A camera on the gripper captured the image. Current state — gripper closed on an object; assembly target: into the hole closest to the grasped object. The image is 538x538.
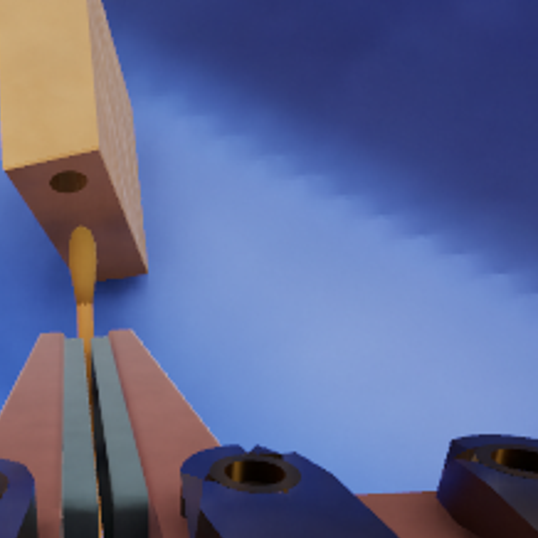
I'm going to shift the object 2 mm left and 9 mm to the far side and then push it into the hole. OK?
No. That move goes the wrong way. Tilt the object's rear end 15° to the near side, pivoting on its leading end. Move the object 2 mm left and 9 mm to the near side. Then push it straight in.
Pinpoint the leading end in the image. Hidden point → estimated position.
[81, 226]
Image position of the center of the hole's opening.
[68, 182]
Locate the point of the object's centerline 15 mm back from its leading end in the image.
[85, 314]
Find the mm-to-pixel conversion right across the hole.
6.2
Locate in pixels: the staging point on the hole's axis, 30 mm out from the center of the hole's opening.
[81, 359]
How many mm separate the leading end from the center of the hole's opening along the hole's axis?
3 mm
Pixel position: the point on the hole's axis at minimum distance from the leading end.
[69, 200]
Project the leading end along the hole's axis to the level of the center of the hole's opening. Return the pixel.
[80, 210]
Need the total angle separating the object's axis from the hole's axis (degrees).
15°
